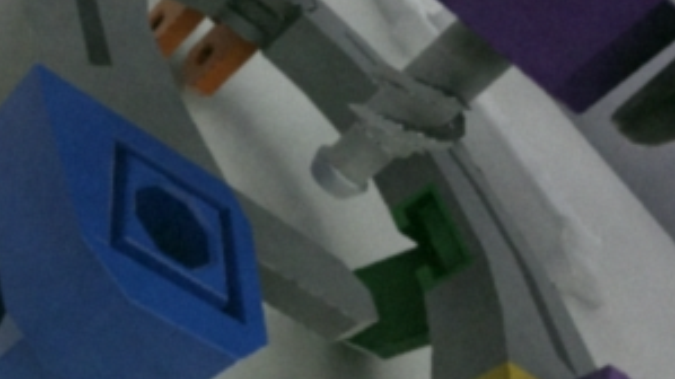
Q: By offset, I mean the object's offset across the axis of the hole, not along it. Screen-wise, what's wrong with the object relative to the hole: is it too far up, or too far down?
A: It's too far down on the screen.
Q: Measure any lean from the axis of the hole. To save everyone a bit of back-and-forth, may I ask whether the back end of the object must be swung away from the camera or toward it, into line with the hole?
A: Toward
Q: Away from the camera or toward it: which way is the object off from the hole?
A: away
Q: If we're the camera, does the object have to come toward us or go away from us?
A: toward us
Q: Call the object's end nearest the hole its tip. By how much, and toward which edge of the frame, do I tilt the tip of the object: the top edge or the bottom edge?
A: 4° toward the top edge
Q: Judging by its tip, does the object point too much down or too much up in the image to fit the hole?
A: down
